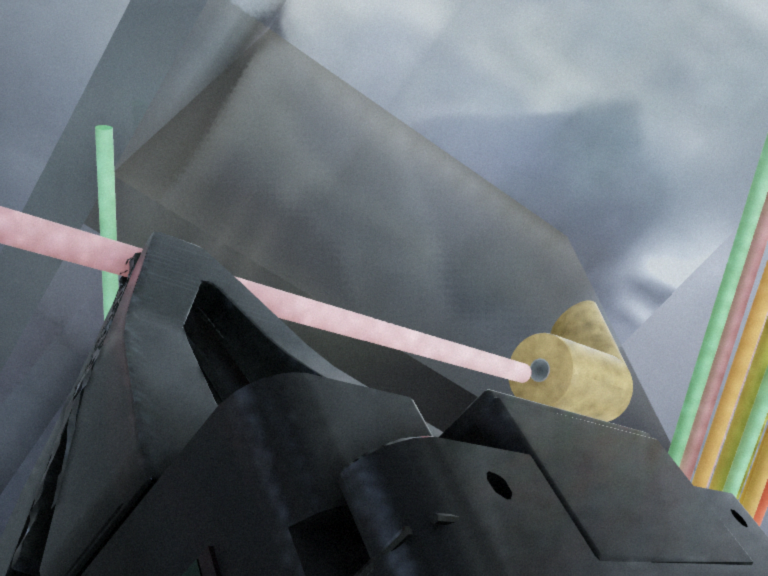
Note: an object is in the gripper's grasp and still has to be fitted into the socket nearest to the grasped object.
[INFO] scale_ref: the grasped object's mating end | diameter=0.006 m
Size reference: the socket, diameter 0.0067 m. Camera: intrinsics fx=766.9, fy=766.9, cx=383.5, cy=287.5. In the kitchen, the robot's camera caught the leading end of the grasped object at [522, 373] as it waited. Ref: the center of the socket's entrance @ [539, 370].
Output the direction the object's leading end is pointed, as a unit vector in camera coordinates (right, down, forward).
[0.68, 0.24, 0.69]
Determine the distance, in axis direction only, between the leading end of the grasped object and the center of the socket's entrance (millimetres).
10.6
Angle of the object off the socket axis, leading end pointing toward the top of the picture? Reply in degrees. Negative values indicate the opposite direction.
0
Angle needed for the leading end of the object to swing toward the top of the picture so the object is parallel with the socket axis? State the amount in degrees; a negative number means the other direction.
0
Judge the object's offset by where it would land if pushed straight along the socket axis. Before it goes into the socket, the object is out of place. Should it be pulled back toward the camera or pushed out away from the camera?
Pushed out
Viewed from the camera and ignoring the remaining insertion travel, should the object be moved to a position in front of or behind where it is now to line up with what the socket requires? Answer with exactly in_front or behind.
behind
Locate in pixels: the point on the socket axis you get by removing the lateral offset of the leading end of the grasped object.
[520, 364]
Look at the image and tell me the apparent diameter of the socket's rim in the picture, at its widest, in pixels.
21
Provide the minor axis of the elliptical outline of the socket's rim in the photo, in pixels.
18
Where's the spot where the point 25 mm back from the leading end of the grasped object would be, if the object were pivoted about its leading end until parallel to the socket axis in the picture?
[473, 359]
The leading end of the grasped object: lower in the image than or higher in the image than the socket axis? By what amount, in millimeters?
2.3 mm lower
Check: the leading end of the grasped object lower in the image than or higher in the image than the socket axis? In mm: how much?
2.3 mm lower
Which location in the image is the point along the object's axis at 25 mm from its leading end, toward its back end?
[473, 359]
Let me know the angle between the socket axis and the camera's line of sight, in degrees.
34
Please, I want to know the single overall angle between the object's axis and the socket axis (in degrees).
0
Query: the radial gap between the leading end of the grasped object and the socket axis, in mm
2.8
